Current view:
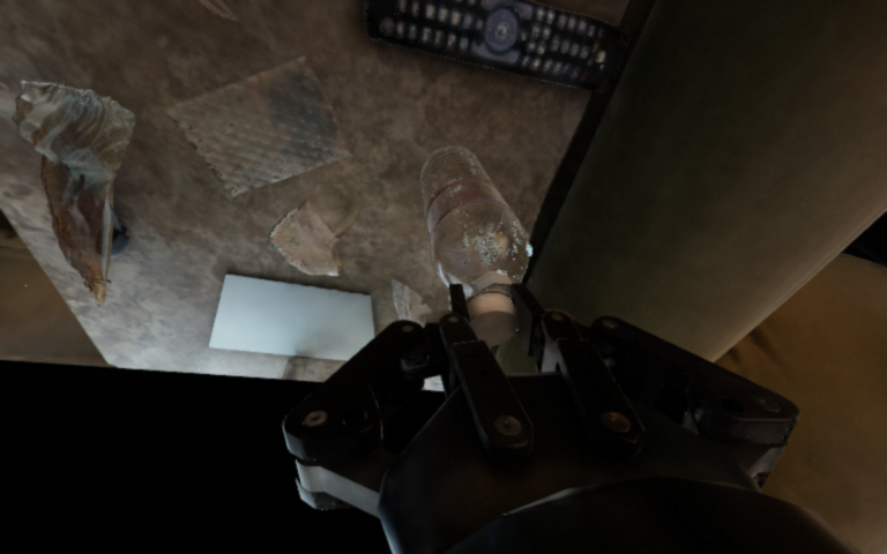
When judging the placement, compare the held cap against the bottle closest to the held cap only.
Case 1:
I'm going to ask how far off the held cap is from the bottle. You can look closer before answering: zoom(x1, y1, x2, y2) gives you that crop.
zoom(430, 250, 550, 370)
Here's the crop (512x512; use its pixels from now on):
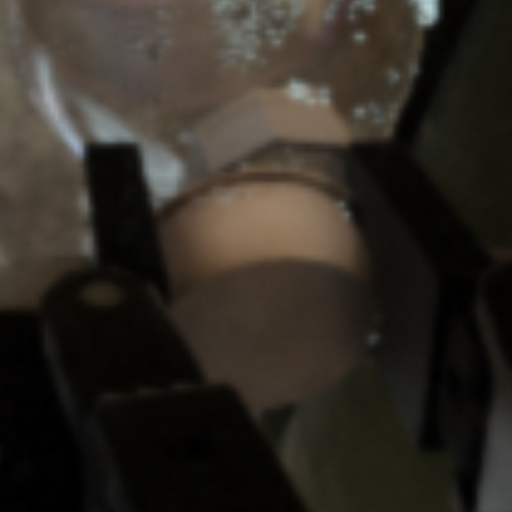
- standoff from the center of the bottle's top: 1.2 cm
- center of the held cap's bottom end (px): [245, 255]
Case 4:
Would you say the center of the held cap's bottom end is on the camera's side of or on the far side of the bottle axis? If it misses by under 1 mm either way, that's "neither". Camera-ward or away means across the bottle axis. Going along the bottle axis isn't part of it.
camera's side
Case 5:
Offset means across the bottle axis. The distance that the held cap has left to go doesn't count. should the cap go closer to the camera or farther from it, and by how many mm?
farther from the camera, 6 mm
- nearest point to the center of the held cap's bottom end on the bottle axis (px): [304, 270]
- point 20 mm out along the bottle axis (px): [322, 319]
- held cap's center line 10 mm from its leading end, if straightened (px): [264, 314]
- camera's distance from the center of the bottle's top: 18.1 cm
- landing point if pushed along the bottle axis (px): [226, 194]
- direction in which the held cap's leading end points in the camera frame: [-0.11, -0.62, 0.78]
